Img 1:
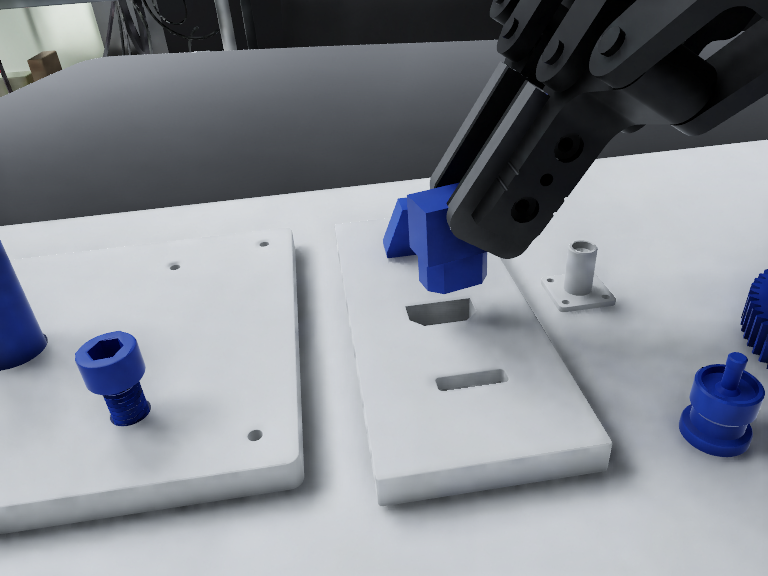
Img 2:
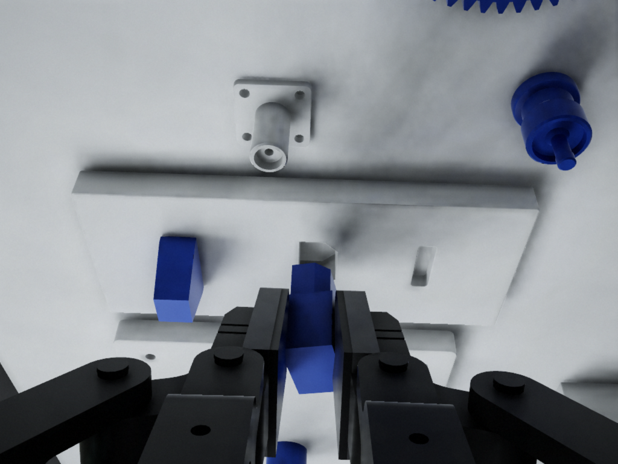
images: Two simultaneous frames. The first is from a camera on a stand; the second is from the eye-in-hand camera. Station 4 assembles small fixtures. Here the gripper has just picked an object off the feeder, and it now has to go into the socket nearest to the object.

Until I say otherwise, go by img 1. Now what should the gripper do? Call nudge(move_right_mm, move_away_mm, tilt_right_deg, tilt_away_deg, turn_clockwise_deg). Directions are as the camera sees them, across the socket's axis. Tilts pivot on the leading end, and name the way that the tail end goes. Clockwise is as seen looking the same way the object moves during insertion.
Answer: nudge(-3.9, -1.1, 1, 0, 0)
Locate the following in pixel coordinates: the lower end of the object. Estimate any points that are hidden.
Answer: (455, 280)
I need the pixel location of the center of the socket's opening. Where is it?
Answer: (441, 312)
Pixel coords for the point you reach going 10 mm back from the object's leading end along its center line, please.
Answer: (455, 248)
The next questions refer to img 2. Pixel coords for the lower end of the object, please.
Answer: (316, 284)
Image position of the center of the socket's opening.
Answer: (317, 265)
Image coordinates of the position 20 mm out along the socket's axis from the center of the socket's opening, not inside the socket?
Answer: (316, 326)
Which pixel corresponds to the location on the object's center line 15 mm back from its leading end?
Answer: (315, 333)
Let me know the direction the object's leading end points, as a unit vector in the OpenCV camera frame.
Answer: [0.03, -0.74, 0.67]
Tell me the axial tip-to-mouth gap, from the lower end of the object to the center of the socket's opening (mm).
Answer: 10 mm
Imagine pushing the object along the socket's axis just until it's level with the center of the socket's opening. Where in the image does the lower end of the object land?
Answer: (317, 256)
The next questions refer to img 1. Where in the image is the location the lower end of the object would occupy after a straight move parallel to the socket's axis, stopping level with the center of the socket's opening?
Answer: (455, 309)
